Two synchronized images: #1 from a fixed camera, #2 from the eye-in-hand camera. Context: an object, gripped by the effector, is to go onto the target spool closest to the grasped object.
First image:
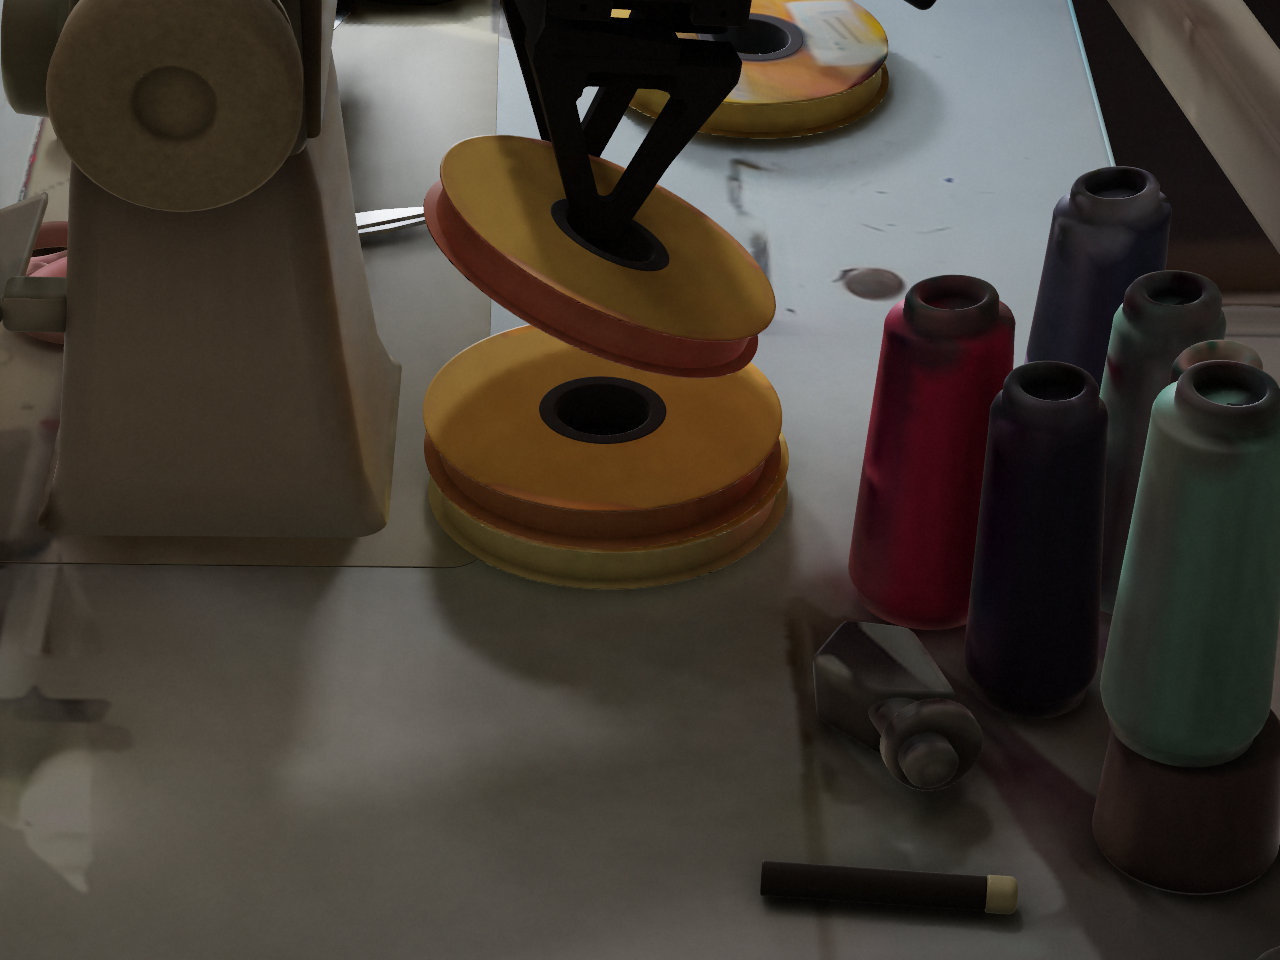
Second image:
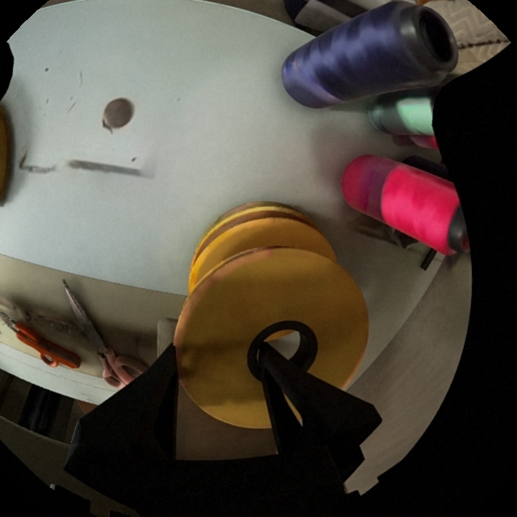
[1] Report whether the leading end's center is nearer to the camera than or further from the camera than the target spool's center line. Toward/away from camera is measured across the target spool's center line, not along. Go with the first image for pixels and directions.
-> Further

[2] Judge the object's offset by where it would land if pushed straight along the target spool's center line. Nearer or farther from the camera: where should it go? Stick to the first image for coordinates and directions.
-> nearer

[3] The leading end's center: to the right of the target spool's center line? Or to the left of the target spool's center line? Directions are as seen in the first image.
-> Left

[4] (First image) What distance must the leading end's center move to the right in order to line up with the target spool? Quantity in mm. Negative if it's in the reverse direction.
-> 4.7

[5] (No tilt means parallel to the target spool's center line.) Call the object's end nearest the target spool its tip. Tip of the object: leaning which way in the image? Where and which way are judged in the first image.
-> Left

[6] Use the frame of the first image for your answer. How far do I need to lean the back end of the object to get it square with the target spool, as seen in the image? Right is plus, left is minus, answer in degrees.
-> -23.1°

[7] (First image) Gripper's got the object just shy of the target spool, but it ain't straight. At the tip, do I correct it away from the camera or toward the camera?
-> Away

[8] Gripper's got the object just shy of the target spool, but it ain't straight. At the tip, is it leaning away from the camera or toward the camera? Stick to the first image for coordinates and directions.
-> Toward
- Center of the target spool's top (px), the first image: (602, 409)
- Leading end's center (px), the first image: (591, 273)
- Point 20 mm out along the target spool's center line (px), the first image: (603, 357)
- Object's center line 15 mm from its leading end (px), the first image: (610, 235)
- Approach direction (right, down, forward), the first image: [-0.03, 0.84, 0.54]
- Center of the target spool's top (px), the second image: (267, 291)
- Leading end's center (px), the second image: (276, 343)
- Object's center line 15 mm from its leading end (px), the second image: (284, 354)
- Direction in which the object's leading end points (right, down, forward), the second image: [-0.23, -0.09, 0.97]
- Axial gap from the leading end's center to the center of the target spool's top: 49.2 mm
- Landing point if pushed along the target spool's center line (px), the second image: (260, 295)
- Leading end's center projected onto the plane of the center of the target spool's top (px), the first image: (588, 401)

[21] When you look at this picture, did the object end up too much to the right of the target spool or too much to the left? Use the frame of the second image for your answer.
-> left

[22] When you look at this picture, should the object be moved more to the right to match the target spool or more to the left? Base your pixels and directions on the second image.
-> right
